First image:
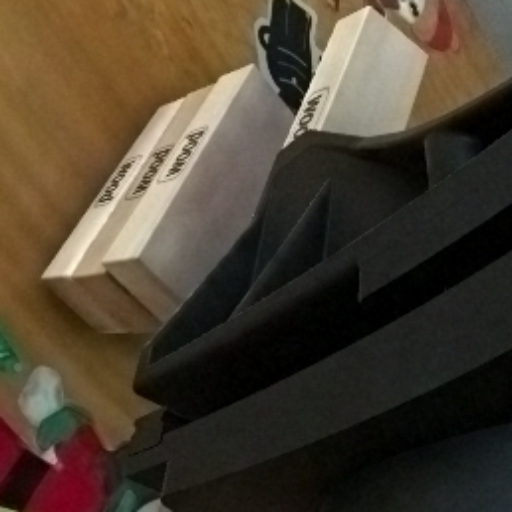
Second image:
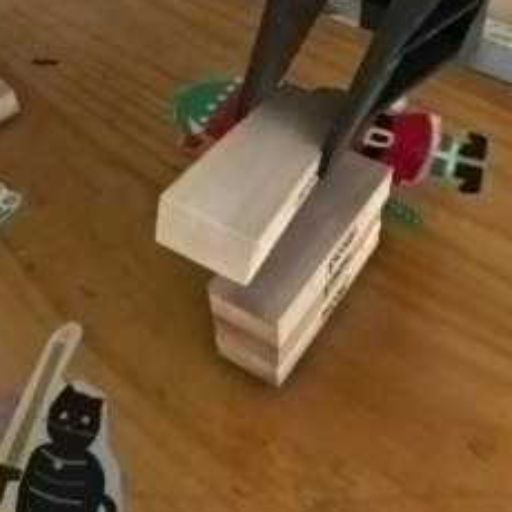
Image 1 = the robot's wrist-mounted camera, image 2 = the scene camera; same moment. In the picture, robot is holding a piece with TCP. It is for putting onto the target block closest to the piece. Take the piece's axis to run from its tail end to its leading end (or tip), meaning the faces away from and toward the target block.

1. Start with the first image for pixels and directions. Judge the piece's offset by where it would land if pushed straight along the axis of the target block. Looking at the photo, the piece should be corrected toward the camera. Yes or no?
Yes
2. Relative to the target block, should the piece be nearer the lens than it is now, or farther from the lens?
Nearer
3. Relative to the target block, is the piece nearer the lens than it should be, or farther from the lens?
Farther
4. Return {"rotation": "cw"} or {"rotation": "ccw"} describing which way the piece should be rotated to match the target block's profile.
{"rotation": "cw"}
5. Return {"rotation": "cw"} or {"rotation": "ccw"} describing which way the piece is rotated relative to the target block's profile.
{"rotation": "ccw"}
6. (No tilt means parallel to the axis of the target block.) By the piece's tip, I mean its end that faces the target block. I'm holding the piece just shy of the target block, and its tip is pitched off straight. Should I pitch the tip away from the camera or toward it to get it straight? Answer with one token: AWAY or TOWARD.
TOWARD
